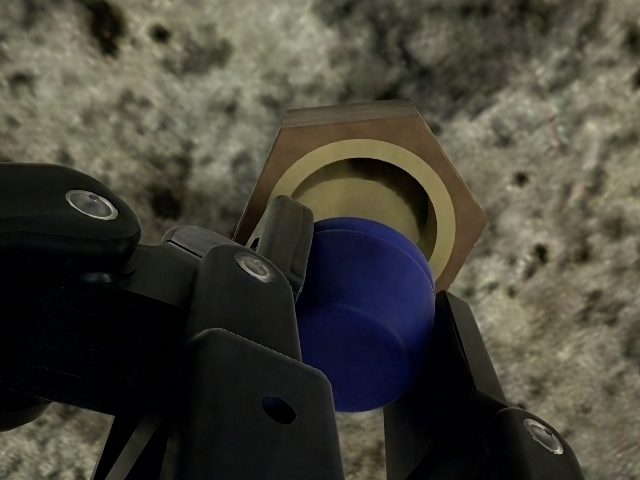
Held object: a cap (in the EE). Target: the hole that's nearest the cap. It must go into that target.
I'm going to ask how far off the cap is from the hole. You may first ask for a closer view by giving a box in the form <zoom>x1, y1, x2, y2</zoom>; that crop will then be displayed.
<zoom>200, 40, 540, 380</zoom>
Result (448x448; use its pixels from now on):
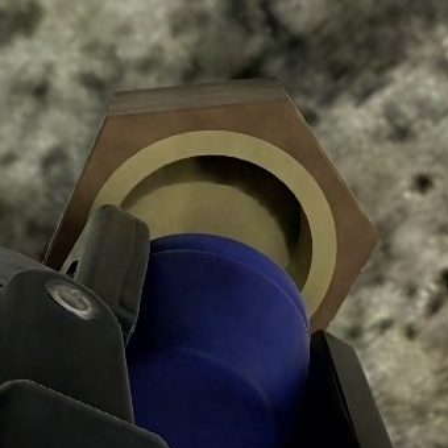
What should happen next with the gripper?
Swing the cap's rear end 12.7 degrees right and 12.6 degrees closer to the camera, pivoting on its leading end. Move the cap 1 mm right and 4 mm closer to the camera. Then push it straight in.
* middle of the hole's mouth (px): (209, 254)
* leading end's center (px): (205, 312)
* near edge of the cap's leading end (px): (193, 227)
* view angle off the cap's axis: 40.9 degrees
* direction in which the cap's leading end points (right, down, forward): [0.22, -0.59, 0.78]
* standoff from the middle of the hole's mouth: 13 mm
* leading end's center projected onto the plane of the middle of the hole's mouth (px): (203, 277)
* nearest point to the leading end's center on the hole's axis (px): (212, 288)
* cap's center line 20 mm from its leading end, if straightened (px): (211, 384)
